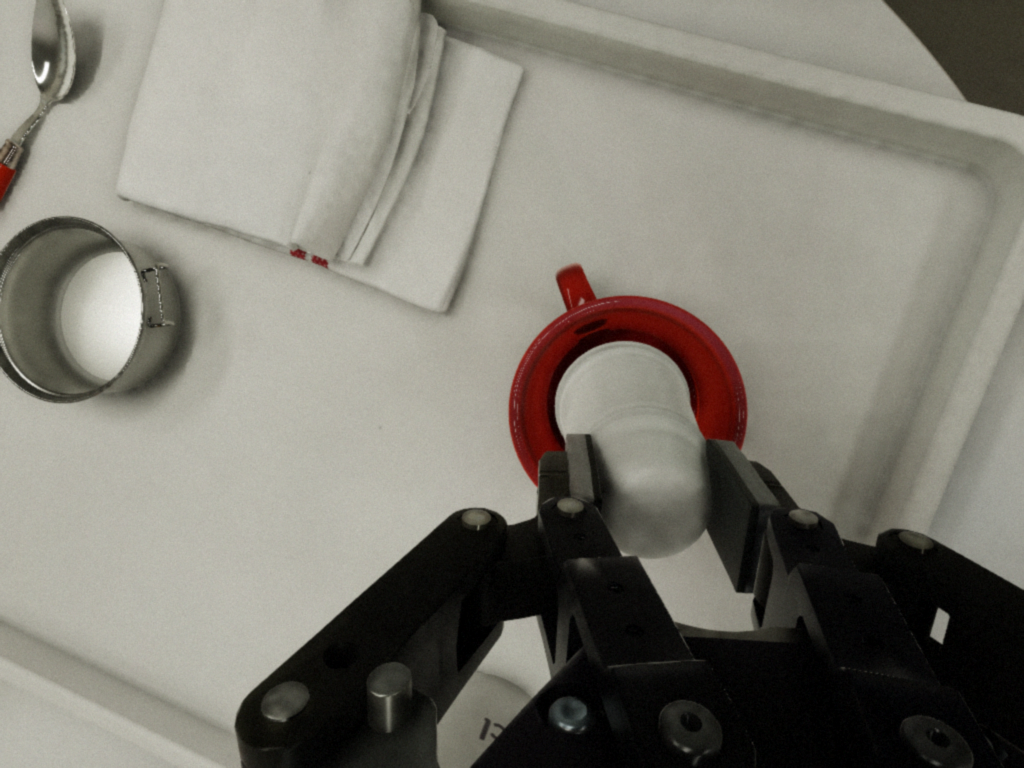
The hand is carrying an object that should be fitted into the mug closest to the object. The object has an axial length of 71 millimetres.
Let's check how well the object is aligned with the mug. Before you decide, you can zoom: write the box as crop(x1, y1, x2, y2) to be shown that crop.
crop(390, 100, 810, 520)
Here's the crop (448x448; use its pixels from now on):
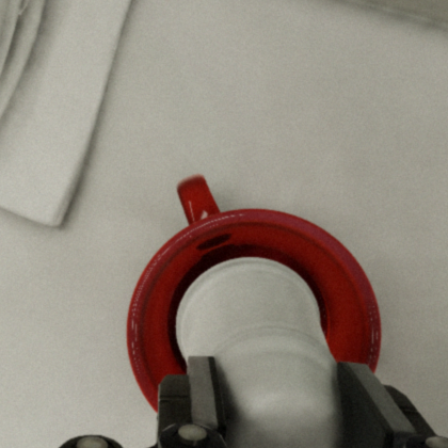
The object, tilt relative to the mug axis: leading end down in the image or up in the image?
up
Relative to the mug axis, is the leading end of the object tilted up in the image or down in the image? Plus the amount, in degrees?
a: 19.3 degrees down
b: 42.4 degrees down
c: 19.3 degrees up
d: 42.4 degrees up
c
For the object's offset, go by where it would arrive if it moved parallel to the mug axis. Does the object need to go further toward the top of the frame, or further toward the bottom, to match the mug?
Further toward the bottom
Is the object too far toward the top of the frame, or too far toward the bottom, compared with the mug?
Too far toward the top
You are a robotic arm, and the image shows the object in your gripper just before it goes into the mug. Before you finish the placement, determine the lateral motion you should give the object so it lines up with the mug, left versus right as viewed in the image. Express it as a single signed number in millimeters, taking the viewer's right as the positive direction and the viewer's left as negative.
+2 mm
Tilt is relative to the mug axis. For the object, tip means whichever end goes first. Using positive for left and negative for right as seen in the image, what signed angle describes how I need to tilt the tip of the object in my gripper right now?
-6.7°
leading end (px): (246,324)
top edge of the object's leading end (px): (250,256)
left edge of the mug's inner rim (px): (138,332)
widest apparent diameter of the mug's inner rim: 231 px
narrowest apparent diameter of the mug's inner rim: 222 px
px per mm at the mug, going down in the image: 2.7
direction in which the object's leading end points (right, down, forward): [0.04, -0.34, 0.94]
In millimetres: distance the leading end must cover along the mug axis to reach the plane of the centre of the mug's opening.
Unclear from nearly end-on: about 21 to 46 mm. A look from the side would help.
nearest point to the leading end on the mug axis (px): (252,339)
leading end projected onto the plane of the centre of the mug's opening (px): (246,321)
